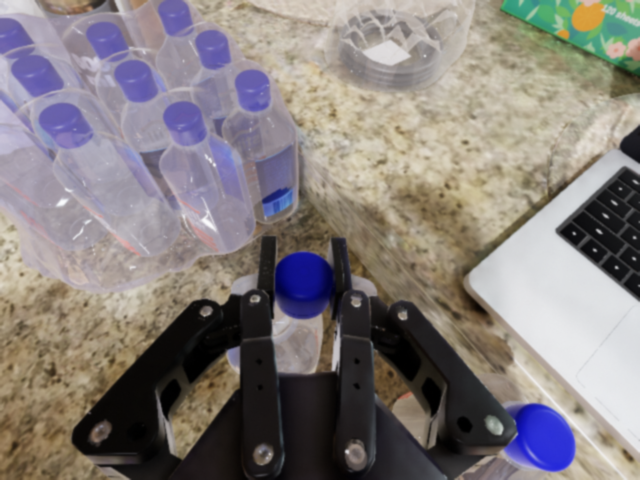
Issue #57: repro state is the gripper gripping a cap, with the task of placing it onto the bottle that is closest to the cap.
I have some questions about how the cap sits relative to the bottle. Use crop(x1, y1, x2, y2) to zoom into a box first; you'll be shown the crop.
crop(230, 220, 390, 380)
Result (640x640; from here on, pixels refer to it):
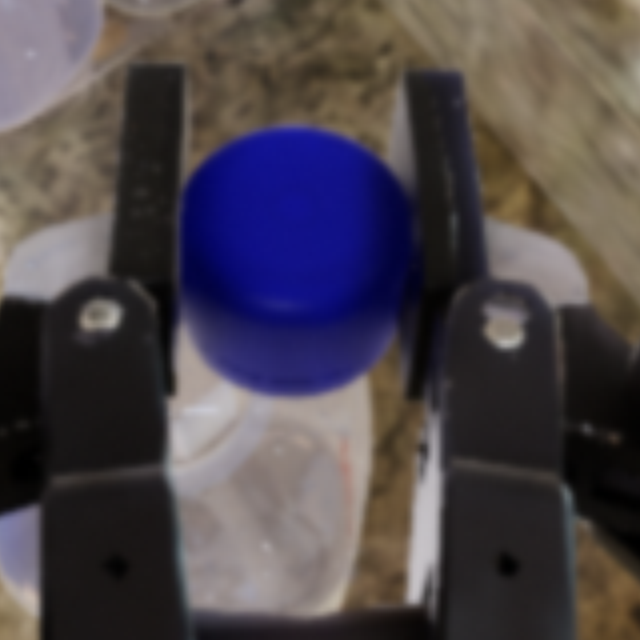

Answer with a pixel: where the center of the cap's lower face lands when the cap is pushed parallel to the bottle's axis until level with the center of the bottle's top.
[290, 327]

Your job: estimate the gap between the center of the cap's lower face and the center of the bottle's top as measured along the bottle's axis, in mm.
12.7 mm

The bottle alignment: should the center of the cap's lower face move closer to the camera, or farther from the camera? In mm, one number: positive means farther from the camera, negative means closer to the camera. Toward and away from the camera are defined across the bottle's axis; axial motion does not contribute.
0.0

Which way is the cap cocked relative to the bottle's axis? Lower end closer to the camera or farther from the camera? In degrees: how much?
closer, 13°

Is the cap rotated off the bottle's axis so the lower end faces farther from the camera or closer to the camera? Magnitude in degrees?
closer, 13°

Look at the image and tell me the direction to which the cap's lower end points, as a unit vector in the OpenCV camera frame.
[-0.07, 0.66, 0.75]

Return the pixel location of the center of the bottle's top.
[153, 348]

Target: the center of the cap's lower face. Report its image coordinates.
[290, 298]

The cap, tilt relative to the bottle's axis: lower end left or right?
left

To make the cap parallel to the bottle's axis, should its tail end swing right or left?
left

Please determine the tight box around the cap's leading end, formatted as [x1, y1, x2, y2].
[178, 207, 401, 398]
